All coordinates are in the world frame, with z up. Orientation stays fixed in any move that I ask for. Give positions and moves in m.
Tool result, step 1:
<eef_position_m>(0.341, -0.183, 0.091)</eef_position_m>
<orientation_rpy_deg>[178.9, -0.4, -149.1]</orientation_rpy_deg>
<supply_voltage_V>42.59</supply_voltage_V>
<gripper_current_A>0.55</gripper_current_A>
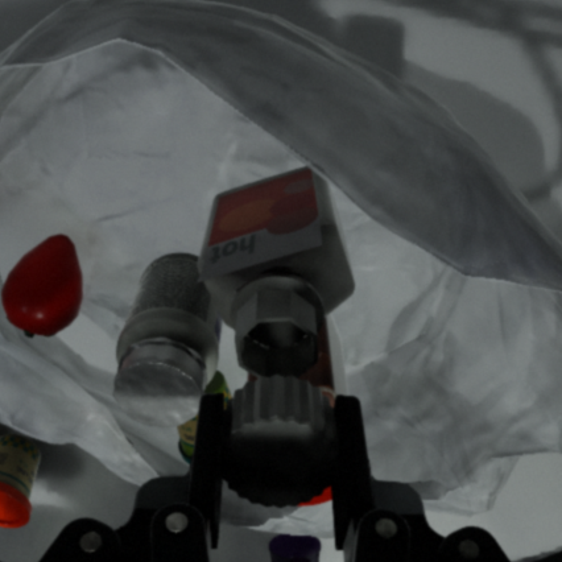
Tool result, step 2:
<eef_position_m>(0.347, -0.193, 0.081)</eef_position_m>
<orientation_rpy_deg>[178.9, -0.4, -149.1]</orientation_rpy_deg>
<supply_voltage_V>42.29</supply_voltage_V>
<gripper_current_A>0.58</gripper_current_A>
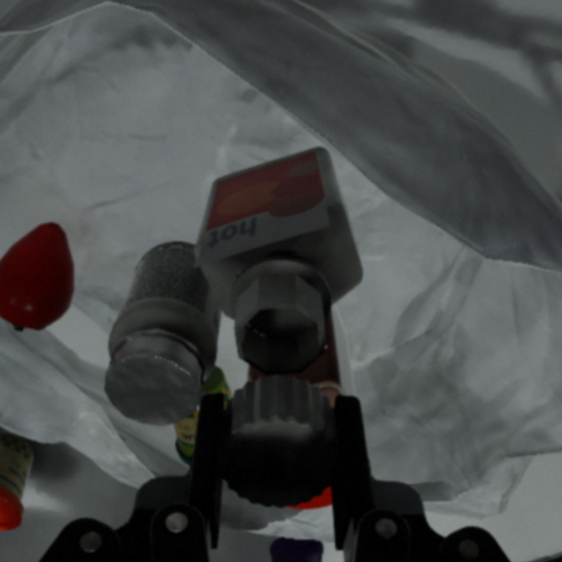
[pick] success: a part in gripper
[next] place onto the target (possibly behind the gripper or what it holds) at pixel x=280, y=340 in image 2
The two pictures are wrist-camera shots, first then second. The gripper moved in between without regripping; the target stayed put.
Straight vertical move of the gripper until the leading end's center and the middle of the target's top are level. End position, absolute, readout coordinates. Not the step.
(0.347, -0.193, 0.064)
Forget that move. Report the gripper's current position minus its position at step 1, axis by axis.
(0.006, -0.010, -0.010)
